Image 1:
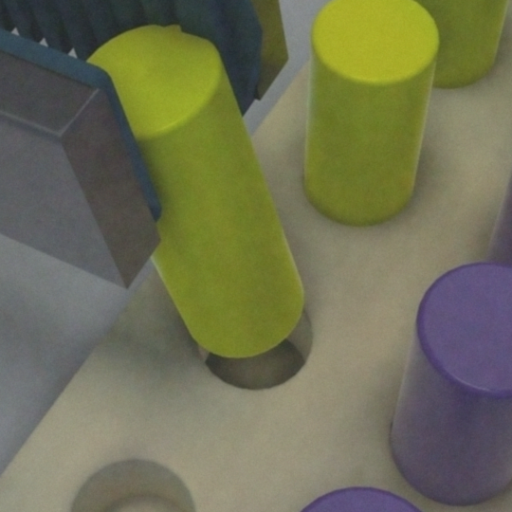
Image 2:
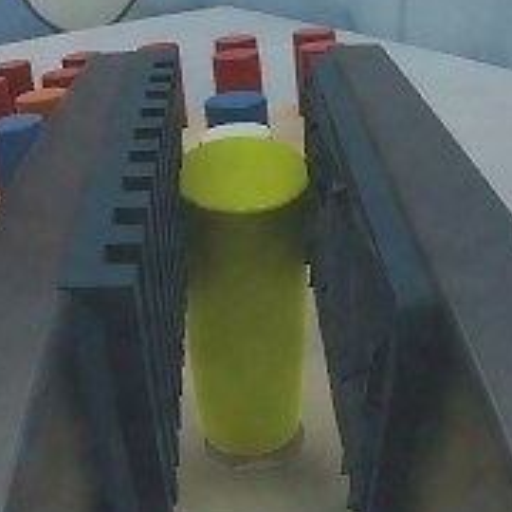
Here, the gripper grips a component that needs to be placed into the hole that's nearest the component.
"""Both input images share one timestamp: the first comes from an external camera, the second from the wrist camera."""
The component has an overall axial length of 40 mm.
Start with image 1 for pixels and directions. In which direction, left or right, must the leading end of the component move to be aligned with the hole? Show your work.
Lower end at (244, 305), hole at (254, 334)
Gap along the axis ≈ 5.4 mm
Pushed straight in, it lands at (245, 327)
Its miss has a component of 9.0 px left
Scale that way ≈ 8.27 px/mm
Offset = 9.0 / 8.27 = 1.1 mm
=> right
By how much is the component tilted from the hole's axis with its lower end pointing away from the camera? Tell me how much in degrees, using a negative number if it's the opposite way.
-3
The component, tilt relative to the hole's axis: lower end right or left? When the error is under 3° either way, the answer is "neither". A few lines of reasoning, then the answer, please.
Lower end at (244, 305)
30 mm back along its center line: (175, 146)
If it were straight, that would be at (240, 154)
The difference has a component of 66.2 px left
At about 10.24 px/mm, that's 66.2 / 10.24 = 6.5 mm
Its tail end leans asin(6.5 / 30) = 13° that way, so its lower end points right
=> right
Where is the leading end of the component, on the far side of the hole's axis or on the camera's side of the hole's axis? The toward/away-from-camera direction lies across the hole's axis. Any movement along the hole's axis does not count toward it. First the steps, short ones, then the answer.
Image 1: lower end at (244, 305), hole at (254, 334)
Image 2: lower end at (249, 414), hole at (254, 435)
Let g be the gap along the axis, d the offset away from image 1's camera, and s the offset to the right in image 1
s ≈ -1.1 mm
In image 1 it looks 3.4 mm out along the axis: 0.46 g + 0.89 d + 0.01 s = 3.4
In image 2 it looks 3.0 mm out along the axis: 0.74 g - 0.32 d + 0.58 s = 3.0
Solving: g = 5.4 mm, d = 1.1 mm
=> far side
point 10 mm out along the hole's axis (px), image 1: (254, 293)
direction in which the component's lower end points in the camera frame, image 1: [0.24, 0.61, 0.76]
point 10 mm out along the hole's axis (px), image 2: (248, 382)
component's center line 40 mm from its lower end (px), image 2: (241, 171)
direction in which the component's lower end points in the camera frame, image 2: [0.01, 0.86, 0.51]
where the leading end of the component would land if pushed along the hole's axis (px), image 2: (252, 442)
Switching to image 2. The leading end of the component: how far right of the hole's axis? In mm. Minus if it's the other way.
-0.4
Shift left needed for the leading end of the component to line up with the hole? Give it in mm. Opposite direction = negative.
-0.4
